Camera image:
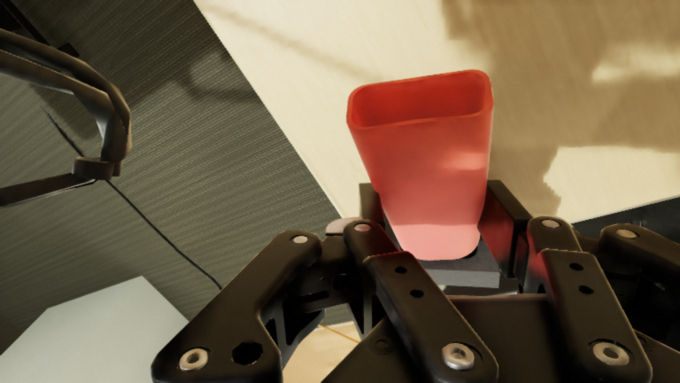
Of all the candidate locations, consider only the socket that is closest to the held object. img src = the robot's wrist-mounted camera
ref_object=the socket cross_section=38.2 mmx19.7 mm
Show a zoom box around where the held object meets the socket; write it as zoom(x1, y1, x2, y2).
zoom(250, 60, 550, 360)
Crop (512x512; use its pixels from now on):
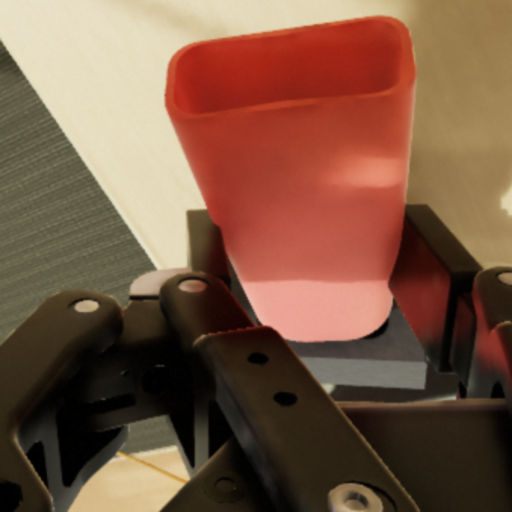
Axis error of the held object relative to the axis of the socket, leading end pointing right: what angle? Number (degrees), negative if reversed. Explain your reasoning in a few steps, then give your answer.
Leading end at (325, 319)
50 mm back along its center line: (310, 230)
If it were straight, that would be at (308, 228)
The difference has a component of 1.4 px right
At about 4.35 px/mm, that's 1.4 / 4.35 = 0.3 mm
Its back end leans asin(0.3 / 50) = 0° that way
=> 0
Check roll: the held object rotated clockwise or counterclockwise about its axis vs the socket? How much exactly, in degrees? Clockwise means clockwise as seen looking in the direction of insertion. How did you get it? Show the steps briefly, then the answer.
Across its leading end, its midline runs from (291, 320) to (359, 317)
Matched to the socket, that would run from (291, 318) to (360, 320)
So it's rolled about 5° counterclockwise
=> 5° counterclockwise
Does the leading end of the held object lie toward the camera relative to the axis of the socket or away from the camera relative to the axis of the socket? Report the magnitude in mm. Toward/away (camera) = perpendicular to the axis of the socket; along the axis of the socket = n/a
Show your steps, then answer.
Leading end at (325, 319), socket at (321, 306)
Gap along the axis ≈ 2.3 mm
Pushed straight in, it lands at (325, 322)
Its miss has a component of 16.5 px toward the camera
Scale that way ≈ 3.1 px/mm
Offset = 16.5 / 3.1 = 5.3 mm
=> 5.3 mm toward
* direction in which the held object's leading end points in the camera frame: [0.26, 0.52, 0.81]
